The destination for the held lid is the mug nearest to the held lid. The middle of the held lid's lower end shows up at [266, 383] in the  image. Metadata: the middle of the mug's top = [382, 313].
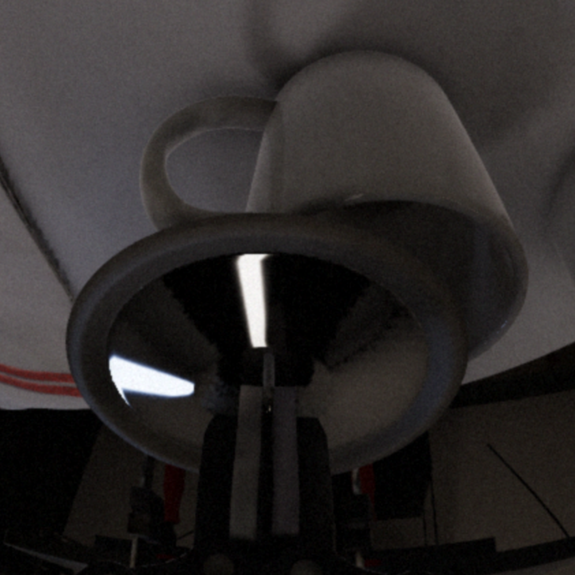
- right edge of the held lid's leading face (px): [434, 371]
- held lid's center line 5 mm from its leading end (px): [266, 399]
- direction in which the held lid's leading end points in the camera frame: [-0.05, -0.62, 0.78]
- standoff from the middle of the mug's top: 21 mm
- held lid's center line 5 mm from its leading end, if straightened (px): [265, 401]
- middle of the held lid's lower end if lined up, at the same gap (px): [388, 378]
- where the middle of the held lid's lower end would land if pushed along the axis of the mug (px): [273, 319]
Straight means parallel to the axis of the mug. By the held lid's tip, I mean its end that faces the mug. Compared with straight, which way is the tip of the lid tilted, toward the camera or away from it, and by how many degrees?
Away from the camera, 7.2°
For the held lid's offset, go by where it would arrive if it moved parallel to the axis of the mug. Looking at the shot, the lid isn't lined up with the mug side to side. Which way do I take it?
Right
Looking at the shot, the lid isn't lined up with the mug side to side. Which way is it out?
Left
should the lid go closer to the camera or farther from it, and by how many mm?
closer to the camera, 2 mm
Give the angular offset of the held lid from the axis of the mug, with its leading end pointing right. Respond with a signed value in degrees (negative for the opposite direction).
-4.9
